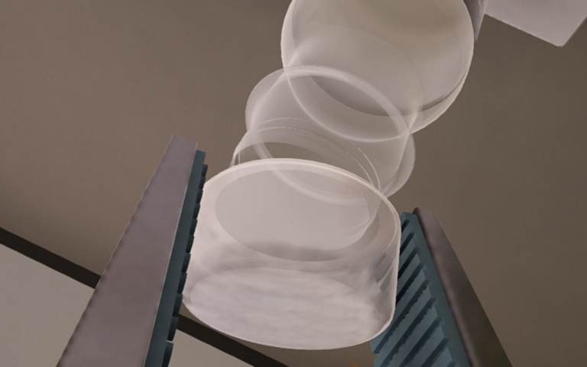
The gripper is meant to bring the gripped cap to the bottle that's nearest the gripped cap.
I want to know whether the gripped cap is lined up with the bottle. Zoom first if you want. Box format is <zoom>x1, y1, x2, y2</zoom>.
<zoom>160, 27, 500, 367</zoom>
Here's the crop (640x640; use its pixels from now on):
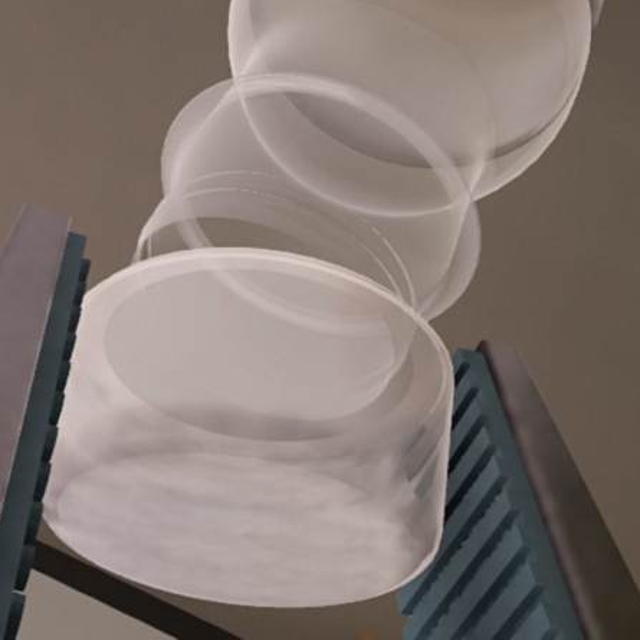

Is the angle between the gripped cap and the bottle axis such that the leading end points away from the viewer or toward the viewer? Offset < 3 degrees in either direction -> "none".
none

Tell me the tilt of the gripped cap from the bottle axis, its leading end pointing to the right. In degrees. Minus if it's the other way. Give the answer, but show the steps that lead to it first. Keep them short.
Leading end at (256, 365)
20 mm back along its center line: (234, 537)
If it were straight, that would be at (183, 516)
The difference has a component of 54.7 px to the right
At about 10.29 px/mm, that's 54.7 / 10.29 = 5.3 mm
Its back end leans asin(5.3 / 20) = 15° that way, so its leading end points to the left
Answer: -15

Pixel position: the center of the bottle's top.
(266, 308)

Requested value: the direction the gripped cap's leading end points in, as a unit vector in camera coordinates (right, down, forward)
[0.11, -0.80, 0.60]

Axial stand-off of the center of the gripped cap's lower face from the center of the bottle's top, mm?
8.1 mm

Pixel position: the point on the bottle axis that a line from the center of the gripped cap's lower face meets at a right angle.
(240, 359)

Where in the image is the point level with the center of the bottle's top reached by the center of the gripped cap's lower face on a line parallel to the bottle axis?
(281, 314)
